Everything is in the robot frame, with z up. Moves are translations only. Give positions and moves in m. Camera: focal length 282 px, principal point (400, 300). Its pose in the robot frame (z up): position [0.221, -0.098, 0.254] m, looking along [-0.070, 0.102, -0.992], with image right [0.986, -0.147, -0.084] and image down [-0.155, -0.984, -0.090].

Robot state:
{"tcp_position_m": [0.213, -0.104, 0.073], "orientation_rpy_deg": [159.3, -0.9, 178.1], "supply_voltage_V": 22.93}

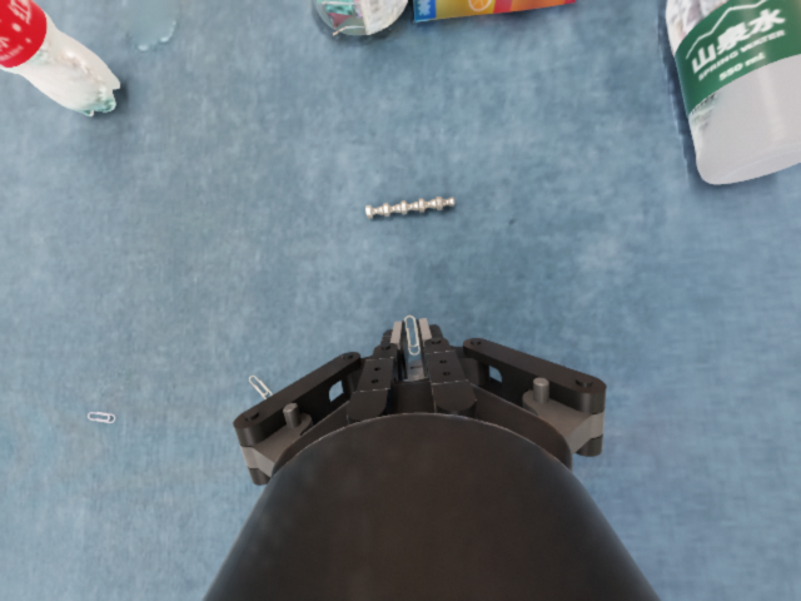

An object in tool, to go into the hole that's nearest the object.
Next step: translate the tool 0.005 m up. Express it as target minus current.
[0.000, 0.000, 0.005]
